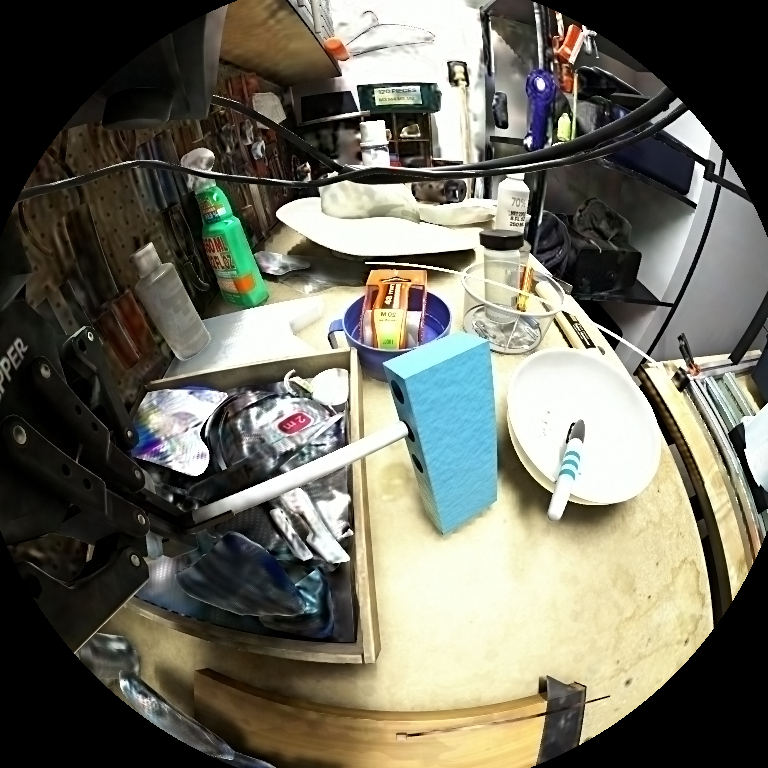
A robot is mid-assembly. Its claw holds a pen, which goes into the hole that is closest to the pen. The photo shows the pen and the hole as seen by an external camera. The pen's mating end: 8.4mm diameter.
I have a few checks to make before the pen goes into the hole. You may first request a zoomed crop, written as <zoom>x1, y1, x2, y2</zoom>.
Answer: <zoom>340, 370, 440, 470</zoom>
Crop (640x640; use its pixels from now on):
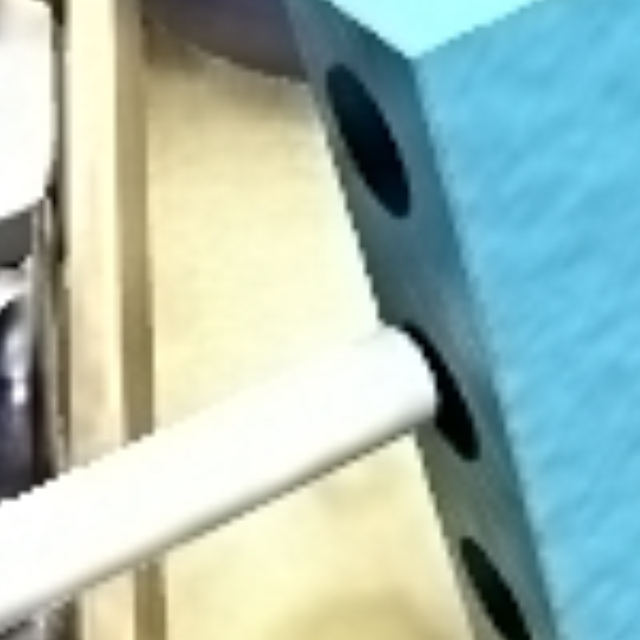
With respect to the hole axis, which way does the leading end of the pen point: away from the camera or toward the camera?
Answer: away
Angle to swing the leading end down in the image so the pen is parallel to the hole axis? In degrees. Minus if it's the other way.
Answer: 0
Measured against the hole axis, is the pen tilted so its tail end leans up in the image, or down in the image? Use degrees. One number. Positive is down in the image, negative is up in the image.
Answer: 0
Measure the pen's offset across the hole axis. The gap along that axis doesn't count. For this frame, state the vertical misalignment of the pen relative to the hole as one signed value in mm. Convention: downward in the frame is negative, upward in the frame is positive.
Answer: +2 mm
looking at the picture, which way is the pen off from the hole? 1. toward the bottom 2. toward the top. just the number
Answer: 2
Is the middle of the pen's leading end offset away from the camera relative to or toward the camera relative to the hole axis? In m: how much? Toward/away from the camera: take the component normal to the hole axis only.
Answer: 0.003 m toward
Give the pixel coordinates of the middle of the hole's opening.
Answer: [438, 392]
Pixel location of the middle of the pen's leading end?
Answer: [411, 372]
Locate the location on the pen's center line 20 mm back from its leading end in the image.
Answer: [185, 481]
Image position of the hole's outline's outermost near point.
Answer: [457, 383]
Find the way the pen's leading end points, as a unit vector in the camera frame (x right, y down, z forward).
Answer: [0.86, -0.36, 0.35]
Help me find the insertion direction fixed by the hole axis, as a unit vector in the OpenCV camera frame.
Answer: [0.88, -0.40, 0.24]
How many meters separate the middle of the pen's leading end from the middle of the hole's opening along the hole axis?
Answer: 0.002 m
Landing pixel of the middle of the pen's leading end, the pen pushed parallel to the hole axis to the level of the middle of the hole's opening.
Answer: [432, 362]
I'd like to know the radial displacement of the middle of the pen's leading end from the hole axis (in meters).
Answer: 0.004
